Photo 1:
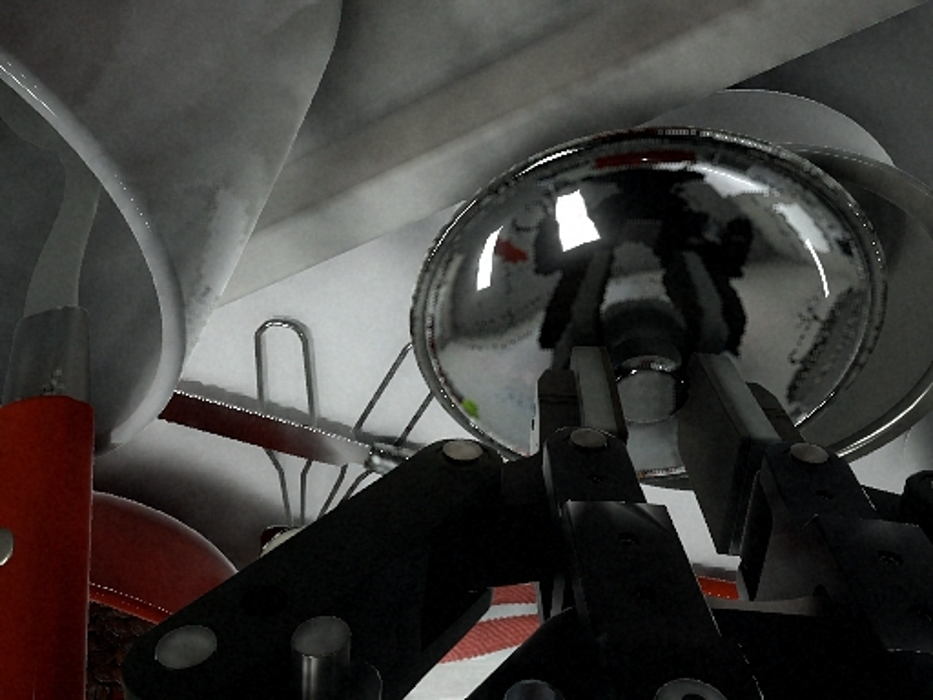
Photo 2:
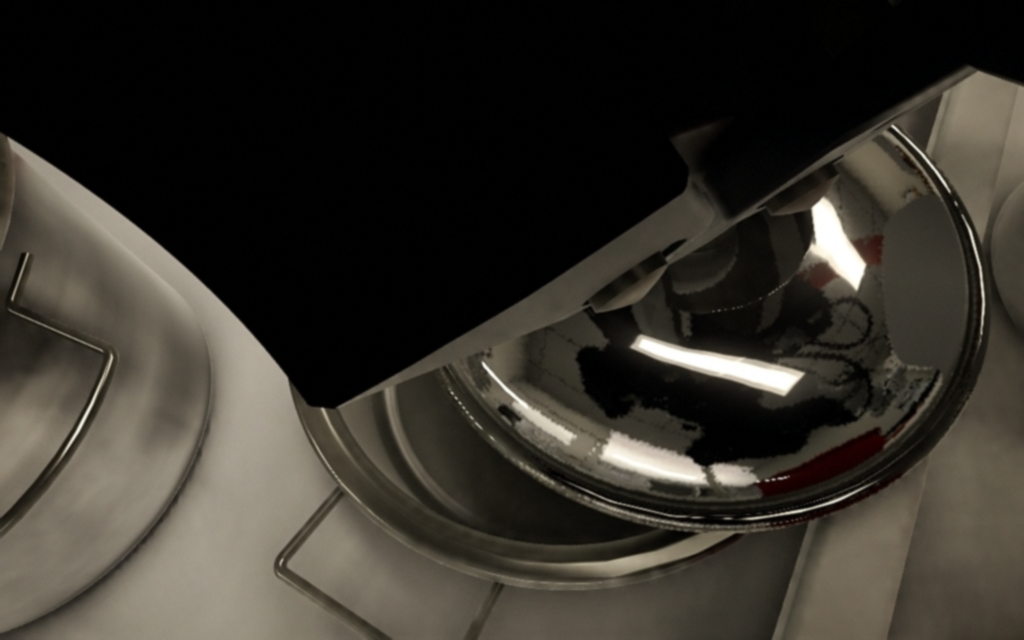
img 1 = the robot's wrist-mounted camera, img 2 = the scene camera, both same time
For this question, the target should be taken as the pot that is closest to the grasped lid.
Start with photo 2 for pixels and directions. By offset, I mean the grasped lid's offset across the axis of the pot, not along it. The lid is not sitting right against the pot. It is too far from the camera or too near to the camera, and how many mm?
Too far from the camera, by 9.3 mm.
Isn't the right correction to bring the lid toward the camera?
Yes
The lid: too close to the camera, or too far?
Too far
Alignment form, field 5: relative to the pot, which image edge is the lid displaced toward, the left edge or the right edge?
Right edge
